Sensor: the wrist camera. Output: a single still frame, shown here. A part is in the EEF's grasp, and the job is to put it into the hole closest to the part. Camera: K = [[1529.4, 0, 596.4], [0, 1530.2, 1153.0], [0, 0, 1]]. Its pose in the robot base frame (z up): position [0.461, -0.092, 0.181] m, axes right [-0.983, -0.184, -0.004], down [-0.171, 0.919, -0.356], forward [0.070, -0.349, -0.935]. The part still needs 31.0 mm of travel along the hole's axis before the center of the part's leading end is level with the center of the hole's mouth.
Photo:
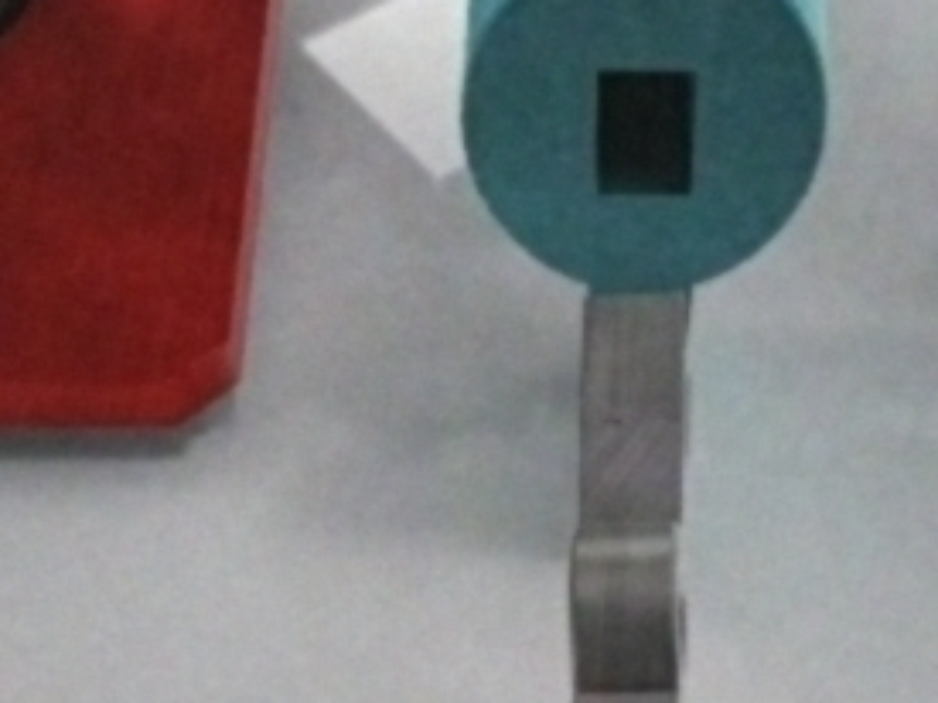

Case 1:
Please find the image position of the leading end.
[639, 339]
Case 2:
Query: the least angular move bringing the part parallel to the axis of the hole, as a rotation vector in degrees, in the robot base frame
[9, 1, 1]
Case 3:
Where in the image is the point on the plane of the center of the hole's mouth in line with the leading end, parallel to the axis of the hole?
[641, 130]
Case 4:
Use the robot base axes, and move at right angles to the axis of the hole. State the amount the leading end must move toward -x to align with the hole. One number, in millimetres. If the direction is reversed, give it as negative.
+0.3
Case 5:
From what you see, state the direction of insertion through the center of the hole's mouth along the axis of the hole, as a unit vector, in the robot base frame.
[0.17, -0.99, 0.00]
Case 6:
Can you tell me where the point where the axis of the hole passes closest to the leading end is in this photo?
[642, 344]
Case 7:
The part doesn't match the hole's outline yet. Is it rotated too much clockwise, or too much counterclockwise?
It's rotated too much counterclockwise.
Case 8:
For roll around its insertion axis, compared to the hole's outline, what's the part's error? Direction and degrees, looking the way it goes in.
Counterclockwise 6°
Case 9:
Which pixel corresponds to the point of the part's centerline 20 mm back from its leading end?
[634, 513]
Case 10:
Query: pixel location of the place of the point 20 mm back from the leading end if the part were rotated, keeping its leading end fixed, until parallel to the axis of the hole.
[638, 491]
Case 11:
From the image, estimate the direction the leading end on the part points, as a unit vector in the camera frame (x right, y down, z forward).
[0.03, -0.98, 0.21]
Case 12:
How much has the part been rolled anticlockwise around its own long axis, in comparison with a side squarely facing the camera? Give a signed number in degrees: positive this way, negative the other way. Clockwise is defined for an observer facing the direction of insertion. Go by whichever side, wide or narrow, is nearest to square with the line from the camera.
+6
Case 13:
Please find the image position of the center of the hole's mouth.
[643, 135]
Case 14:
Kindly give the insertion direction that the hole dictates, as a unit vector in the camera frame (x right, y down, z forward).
[0.02, -0.93, 0.36]
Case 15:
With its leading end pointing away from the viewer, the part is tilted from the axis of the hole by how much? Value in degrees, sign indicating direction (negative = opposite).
-9
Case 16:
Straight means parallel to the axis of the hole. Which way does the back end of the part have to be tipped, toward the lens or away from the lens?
Toward the lens
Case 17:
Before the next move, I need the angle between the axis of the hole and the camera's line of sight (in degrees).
36
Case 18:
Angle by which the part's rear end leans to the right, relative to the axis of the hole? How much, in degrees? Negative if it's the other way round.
-1
